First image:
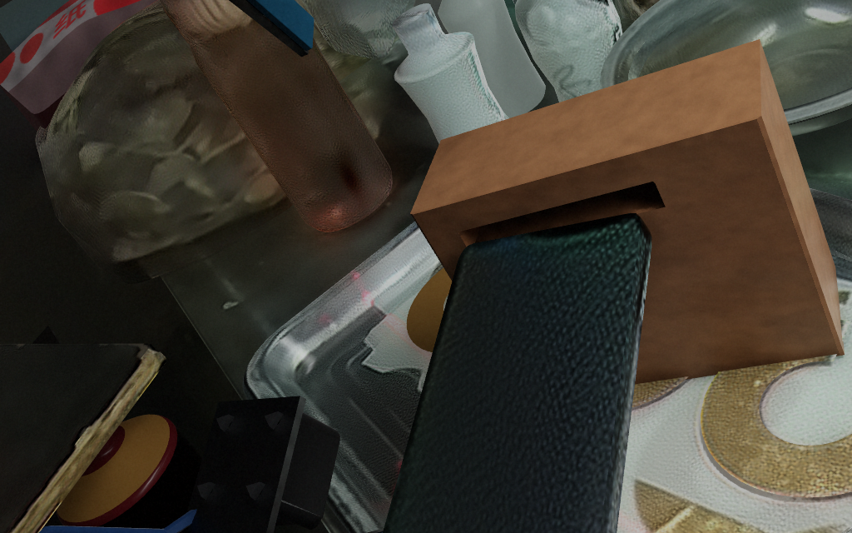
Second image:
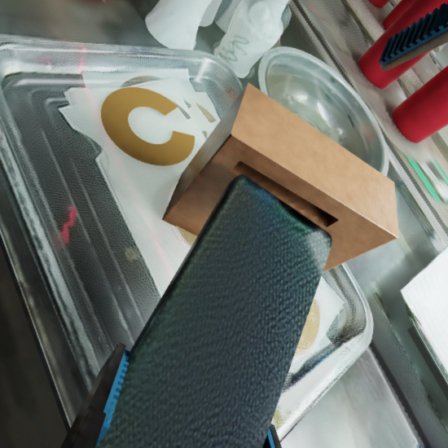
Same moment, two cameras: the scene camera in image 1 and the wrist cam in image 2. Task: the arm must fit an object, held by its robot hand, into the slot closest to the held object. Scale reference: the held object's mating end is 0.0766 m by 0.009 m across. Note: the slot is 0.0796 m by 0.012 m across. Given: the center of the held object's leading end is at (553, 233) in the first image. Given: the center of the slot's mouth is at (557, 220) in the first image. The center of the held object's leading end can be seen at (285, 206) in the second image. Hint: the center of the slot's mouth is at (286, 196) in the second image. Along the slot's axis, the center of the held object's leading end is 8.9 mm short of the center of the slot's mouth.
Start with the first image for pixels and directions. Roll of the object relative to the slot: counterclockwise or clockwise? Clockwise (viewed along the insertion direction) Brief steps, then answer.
Across its leading end, its midline runs from (473, 248) to (643, 217)
Matched to the slot, that would run from (471, 246) to (644, 220)
So it's rolled about 3° counterclockwise
Final answer: counterclockwise

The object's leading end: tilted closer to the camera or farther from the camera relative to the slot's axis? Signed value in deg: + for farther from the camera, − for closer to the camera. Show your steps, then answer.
Leading end at (553, 233)
50 mm back along its center line: (528, 351)
If it were straight, that would be at (531, 328)
The difference has a component of 26.9 px farther from the camera
At about 2.06 px/mm, that's 26.9 / 2.06 = 13.1 mm
Its tail end leans asin(13.1 / 50) = 15° that way, so its leading end points closer to the camera
Final answer: -15
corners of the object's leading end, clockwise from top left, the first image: (467, 241), (637, 210), (648, 225), (479, 254)
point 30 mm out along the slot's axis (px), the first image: (544, 272)
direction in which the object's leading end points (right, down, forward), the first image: [0.24, -0.82, 0.52]
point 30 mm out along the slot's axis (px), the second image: (280, 233)
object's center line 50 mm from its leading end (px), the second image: (253, 275)
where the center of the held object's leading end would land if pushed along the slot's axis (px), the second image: (287, 196)
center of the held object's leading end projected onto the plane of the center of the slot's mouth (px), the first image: (556, 219)
